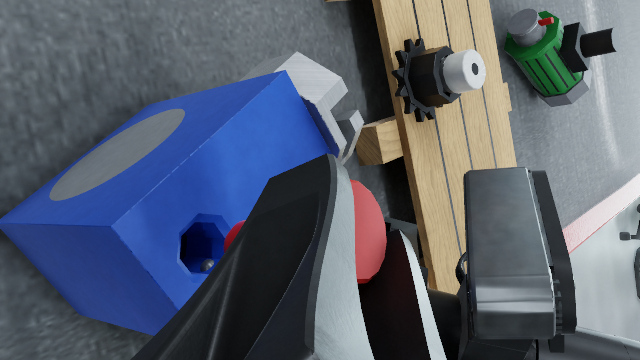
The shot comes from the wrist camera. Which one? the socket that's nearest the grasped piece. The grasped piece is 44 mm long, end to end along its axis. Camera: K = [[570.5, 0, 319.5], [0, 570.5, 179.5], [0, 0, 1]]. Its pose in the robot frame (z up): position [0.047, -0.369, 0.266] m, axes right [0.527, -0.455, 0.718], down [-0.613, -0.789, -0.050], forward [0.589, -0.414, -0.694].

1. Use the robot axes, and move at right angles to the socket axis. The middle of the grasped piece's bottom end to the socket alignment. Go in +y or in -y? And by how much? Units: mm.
-y, 2 mm

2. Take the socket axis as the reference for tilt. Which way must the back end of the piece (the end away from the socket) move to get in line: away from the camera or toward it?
Toward it

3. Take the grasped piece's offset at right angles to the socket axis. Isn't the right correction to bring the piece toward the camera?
No

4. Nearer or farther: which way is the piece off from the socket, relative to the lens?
Nearer

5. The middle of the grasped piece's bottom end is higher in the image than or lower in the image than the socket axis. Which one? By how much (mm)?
0 mm

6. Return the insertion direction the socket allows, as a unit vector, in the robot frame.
[0.00, 0.00, -1.00]

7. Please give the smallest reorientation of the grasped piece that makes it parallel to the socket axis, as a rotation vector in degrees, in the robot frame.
[2, -9, 0]

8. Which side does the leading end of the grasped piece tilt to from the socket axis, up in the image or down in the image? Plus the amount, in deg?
down, 8°

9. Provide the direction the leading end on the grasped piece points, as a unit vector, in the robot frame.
[-0.16, -0.04, -0.99]
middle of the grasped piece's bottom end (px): (238, 248)
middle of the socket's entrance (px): (207, 248)
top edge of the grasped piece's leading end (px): (238, 226)
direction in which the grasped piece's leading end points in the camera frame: [-0.77, 0.18, 0.61]
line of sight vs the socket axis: 35°
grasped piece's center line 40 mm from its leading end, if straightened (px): (338, 254)
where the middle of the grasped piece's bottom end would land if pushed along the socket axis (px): (201, 246)
